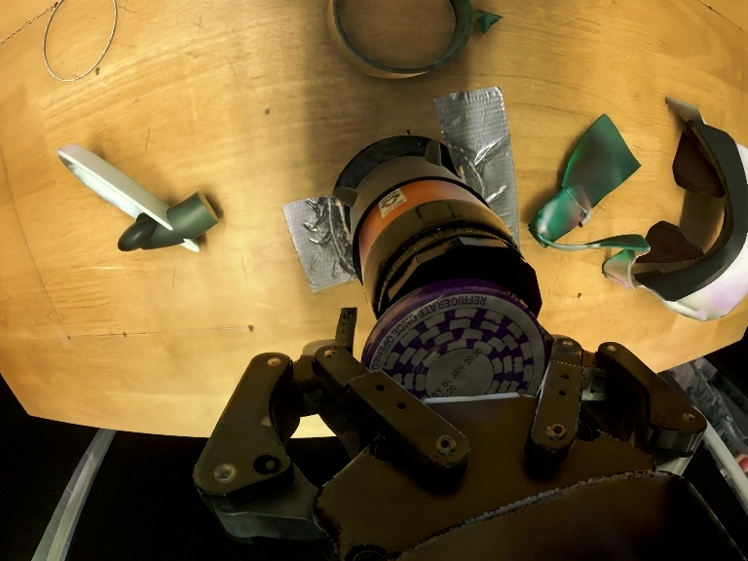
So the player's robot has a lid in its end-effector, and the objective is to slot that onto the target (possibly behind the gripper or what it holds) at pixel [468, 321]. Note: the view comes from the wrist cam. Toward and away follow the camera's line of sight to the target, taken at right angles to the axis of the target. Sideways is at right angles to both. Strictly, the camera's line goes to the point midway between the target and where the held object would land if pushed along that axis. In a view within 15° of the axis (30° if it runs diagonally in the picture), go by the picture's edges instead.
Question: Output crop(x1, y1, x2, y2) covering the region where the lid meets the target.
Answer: crop(270, 140, 620, 490)
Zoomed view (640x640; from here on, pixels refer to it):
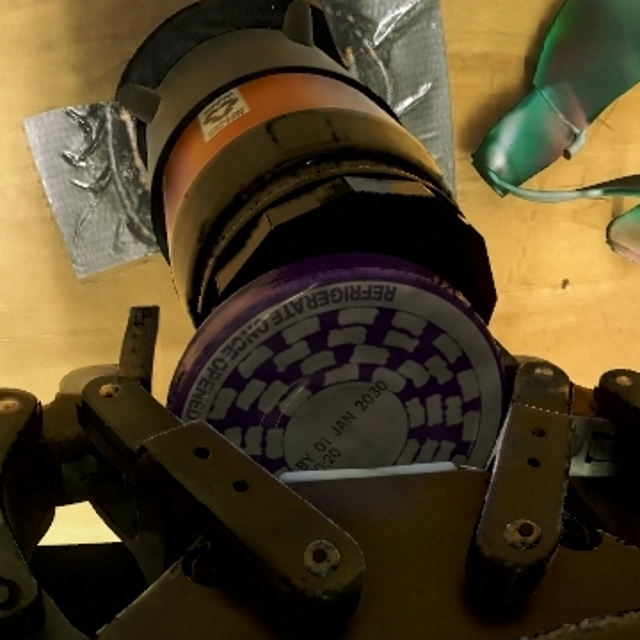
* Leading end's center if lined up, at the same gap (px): [376, 358]
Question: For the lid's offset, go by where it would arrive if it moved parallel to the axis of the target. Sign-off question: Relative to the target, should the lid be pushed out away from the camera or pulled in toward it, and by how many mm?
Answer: In toward the camera, 9.7 mm
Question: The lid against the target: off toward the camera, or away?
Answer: away
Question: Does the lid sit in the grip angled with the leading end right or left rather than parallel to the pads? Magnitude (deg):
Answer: 0°
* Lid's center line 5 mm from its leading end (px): [343, 429]
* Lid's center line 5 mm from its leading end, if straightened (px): [343, 433]
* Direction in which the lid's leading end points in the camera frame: [-0.02, -0.29, 0.96]
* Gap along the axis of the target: 9.0 mm
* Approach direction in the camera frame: [-0.07, -0.47, 0.88]
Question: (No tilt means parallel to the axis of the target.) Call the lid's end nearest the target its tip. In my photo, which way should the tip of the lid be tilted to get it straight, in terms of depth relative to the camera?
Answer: Toward the camera
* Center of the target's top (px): [362, 331]
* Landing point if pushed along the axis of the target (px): [326, 387]
